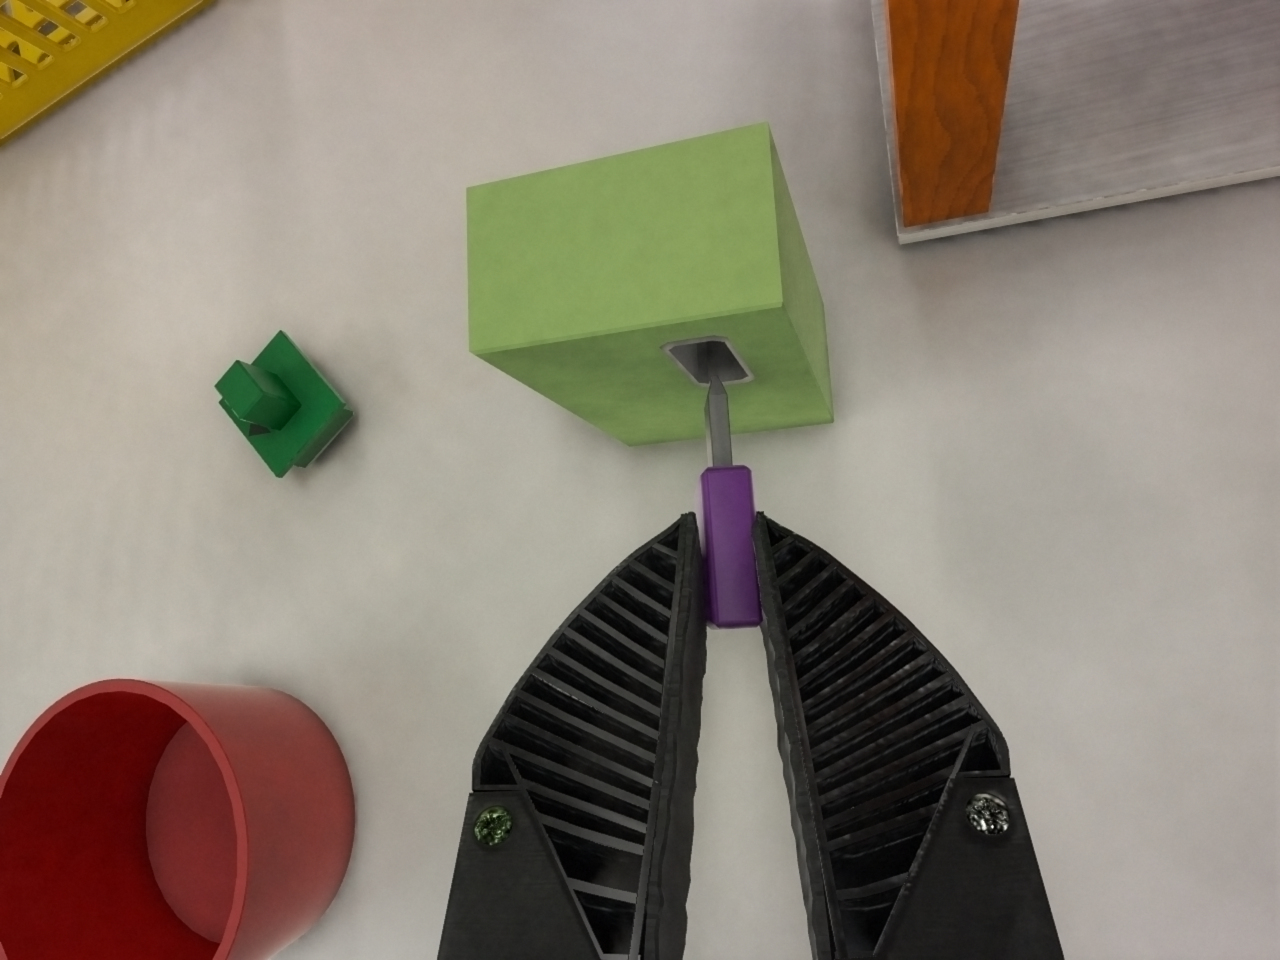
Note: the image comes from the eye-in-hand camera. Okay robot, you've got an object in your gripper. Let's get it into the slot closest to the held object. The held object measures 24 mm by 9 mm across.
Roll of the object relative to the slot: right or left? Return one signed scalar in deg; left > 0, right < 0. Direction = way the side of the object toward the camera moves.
-16.9

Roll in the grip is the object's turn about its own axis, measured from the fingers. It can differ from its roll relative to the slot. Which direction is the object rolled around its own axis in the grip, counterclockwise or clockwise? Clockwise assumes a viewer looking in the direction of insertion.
clockwise

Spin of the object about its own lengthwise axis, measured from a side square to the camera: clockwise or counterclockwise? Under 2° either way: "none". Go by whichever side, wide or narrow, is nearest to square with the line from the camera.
clockwise

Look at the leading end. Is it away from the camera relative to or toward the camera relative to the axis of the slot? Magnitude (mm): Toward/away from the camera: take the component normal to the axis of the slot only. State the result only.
away, 5.6 mm

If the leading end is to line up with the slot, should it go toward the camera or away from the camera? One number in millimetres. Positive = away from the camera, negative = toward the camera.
-5.6

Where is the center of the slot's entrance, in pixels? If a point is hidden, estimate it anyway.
(710, 363)

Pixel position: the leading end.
(713, 380)

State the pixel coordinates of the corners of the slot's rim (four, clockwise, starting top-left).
(665, 347), (722, 339), (750, 378), (700, 384)

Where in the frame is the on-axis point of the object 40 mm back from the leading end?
(730, 600)

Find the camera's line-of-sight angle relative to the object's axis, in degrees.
74.0°

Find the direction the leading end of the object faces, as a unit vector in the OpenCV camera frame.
[-0.06, -0.98, 0.17]

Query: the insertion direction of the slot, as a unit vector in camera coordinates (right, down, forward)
[-0.05, -0.98, 0.17]

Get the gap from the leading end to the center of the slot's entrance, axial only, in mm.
1.6 mm

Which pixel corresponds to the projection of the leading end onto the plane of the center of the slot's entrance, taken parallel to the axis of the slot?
(713, 372)

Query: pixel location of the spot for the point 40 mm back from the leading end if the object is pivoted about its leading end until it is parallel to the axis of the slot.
(728, 600)
